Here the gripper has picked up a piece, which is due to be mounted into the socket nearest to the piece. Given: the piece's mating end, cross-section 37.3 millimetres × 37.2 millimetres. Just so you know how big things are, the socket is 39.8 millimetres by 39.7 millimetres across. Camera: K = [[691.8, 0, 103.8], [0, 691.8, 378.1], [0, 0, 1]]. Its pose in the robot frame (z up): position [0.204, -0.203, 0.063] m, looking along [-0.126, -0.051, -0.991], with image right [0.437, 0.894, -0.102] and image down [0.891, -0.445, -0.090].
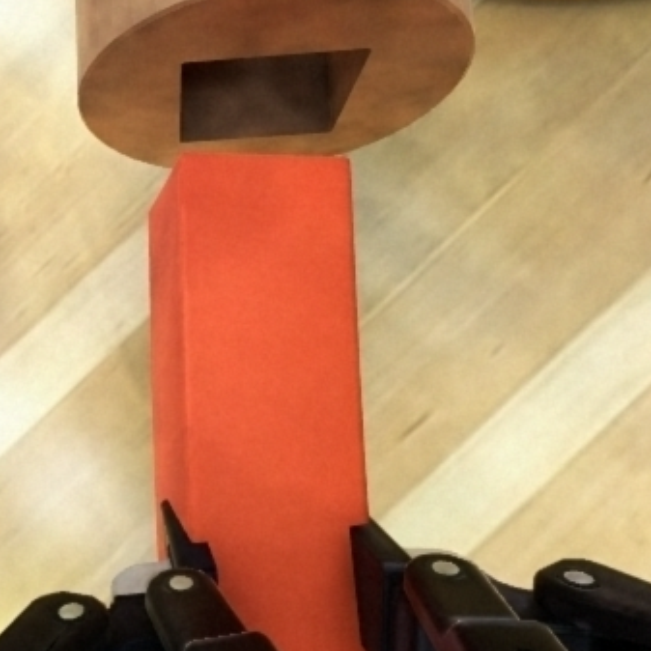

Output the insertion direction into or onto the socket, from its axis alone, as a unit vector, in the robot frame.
[-0.91, 0.41, 0.00]
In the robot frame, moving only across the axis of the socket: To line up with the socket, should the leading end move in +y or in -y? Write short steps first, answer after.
Move right ≈ 6.5 mm, along [0.41, 0.90, 0.13]
Move away from the camera ≈ 3.5 mm, along [0.05, 0.12, -0.99]
y: 6.5 × 0.9 + 3.5 × 0.12 = 6.3 mm
Final answer: +y
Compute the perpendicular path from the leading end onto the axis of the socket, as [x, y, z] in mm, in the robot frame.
[2.9, 6.3, -2.7]
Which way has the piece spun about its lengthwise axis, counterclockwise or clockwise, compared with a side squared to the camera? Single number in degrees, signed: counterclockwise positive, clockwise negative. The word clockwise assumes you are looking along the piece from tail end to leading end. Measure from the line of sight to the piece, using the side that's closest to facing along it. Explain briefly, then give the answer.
Across its leading end, its midline runs from [161, 184] to [315, 187]
Square to the camera, that would run from [160, 193] to [322, 178]
So it's rolled about 19° clockwise
Final answer: -19
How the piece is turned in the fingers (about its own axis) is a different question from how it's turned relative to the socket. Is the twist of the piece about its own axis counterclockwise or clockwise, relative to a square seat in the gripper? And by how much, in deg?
clockwise, 7°
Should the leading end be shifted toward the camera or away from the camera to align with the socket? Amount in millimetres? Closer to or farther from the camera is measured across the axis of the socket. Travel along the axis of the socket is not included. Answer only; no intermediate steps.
away, 3.5 mm
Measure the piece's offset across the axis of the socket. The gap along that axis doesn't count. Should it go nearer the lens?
No
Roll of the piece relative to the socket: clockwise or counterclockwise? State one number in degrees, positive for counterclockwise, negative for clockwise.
-13
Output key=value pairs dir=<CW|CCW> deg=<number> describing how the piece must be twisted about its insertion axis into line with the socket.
dir=CCW deg=13
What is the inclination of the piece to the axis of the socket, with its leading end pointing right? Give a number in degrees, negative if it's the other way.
0
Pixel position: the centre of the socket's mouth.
[264, 101]
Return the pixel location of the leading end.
[239, 186]
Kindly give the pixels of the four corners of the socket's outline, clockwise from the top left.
[181, 62], [374, 47], [331, 132], [179, 142]
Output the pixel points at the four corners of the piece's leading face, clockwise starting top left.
[180, 150], [352, 155], [285, 213], [147, 211]
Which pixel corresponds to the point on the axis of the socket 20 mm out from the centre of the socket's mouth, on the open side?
[268, 182]
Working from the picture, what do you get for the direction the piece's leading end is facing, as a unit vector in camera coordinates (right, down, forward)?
[-0.02, -1.00, 0.09]
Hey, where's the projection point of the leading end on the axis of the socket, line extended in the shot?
[268, 188]
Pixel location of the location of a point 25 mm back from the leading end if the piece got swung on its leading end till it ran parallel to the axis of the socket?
[244, 291]
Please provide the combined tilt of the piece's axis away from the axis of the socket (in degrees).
0°
